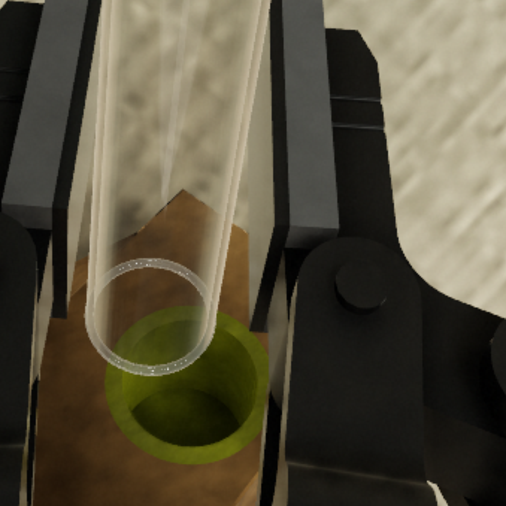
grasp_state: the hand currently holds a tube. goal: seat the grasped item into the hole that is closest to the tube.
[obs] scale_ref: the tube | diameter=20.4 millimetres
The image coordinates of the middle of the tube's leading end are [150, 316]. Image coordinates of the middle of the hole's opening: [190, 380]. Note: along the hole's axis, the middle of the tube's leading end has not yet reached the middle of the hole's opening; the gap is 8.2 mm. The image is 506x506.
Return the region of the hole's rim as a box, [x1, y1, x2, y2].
[121, 319, 257, 447]
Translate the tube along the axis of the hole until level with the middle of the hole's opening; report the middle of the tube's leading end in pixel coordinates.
[148, 346]
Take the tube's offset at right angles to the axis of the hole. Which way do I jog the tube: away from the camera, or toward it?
toward
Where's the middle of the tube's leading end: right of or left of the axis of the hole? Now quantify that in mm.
7.2 mm left
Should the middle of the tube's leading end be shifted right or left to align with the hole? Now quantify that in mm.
7.2 mm right
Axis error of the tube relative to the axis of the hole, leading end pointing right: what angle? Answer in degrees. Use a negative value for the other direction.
-1
